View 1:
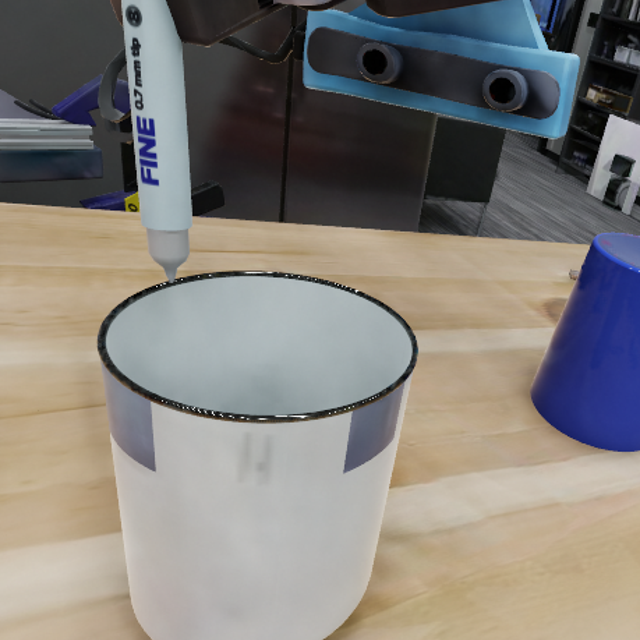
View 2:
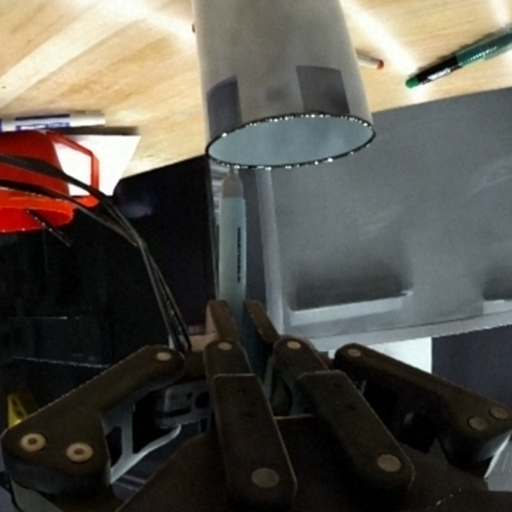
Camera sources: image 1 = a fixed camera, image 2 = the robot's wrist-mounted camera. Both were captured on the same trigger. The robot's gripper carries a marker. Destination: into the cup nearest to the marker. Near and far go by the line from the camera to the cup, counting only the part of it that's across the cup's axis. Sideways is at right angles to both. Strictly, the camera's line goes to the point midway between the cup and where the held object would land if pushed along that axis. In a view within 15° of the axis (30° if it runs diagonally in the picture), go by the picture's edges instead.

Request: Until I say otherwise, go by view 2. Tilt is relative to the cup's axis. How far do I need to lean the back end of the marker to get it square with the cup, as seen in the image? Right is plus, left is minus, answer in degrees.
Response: 4°
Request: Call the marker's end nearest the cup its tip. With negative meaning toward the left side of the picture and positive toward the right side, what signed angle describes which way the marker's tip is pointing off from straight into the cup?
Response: +4°
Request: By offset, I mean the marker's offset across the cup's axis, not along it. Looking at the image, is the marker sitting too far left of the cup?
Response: Yes
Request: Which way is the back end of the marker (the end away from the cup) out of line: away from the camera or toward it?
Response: Toward it
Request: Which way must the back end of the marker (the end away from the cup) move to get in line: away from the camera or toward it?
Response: Away from the camera
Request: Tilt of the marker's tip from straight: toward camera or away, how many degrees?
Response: Away, 4°
